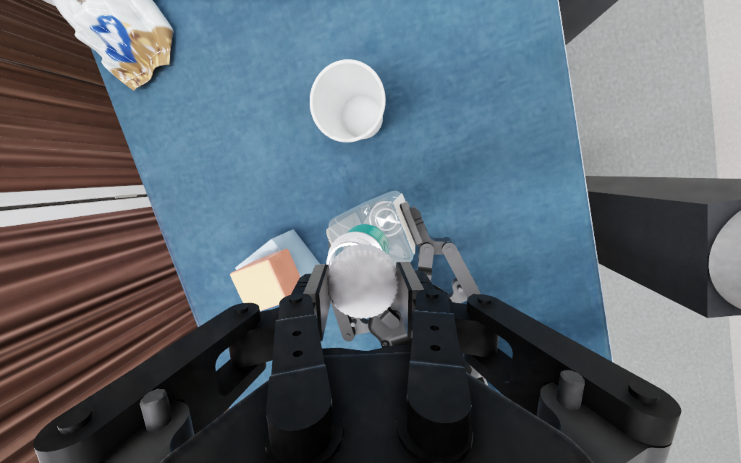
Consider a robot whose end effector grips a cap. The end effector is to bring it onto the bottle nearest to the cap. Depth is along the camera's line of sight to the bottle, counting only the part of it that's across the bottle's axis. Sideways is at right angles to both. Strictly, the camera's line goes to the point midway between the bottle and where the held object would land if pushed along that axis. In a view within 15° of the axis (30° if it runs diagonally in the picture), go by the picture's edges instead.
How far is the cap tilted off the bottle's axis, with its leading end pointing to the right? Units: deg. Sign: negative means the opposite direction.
-10
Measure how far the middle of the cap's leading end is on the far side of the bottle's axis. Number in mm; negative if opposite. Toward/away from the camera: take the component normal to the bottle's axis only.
-5.3
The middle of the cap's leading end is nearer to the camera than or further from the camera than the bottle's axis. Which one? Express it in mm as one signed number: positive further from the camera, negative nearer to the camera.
-5.3
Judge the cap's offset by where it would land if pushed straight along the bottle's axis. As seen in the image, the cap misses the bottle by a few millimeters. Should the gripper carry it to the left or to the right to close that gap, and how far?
To the left, 8.4 mm
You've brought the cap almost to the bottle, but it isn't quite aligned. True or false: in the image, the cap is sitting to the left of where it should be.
False
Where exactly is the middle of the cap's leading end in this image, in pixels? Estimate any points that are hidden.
(362, 276)
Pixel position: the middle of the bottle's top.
(350, 267)
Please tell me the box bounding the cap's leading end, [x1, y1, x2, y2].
[328, 243, 396, 307]
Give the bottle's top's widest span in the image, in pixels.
51 px
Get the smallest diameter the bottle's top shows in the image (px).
47 px
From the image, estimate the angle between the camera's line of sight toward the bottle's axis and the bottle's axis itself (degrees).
22 degrees
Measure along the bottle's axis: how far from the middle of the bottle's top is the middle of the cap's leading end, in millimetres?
14.6 mm
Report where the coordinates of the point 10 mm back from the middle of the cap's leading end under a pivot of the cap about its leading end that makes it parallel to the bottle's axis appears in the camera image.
(359, 283)
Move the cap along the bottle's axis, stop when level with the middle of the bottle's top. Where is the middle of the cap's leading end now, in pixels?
(367, 267)
